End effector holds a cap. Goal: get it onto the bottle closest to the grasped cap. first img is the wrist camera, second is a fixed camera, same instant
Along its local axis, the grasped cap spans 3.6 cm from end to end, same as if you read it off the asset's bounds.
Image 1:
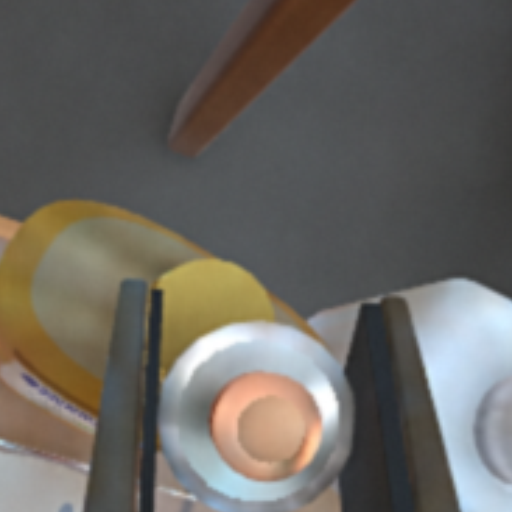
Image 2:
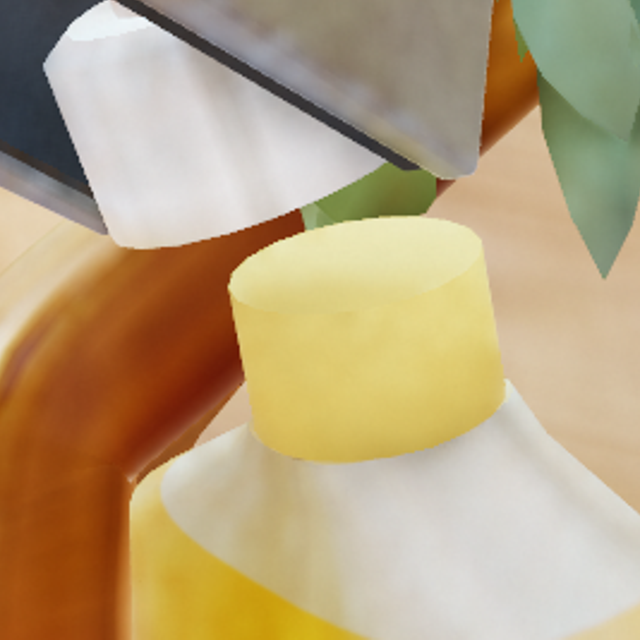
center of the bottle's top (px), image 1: (211,325)
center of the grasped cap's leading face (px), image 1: (248,414)
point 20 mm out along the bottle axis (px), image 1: (240,317)
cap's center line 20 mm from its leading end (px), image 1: (259,421)
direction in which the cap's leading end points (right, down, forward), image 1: [-0.09, -0.09, 0.99]
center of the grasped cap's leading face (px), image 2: (268,174)
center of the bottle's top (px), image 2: (354,264)
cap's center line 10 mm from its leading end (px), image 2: (229,75)
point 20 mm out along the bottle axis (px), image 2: (320,70)
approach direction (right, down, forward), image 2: [0.18, 0.96, 0.22]
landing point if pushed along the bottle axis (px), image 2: (296,331)
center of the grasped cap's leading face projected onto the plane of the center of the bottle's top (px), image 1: (224,412)

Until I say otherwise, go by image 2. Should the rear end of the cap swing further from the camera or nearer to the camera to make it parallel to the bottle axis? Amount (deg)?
nearer, 4 degrees

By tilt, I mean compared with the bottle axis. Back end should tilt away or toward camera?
toward

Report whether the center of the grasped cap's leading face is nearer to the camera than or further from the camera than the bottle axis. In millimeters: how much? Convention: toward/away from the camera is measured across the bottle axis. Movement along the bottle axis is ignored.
nearer, 15 mm

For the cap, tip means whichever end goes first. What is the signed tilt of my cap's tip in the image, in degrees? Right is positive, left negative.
11°

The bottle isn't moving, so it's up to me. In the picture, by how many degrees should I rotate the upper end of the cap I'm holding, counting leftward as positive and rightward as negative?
-11°

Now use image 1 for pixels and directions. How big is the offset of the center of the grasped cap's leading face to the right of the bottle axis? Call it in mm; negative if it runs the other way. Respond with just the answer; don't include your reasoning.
3

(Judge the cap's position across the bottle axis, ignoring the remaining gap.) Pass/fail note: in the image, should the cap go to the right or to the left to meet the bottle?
To the left

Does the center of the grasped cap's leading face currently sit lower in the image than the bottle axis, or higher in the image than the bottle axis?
lower

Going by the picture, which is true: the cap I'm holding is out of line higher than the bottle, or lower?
lower
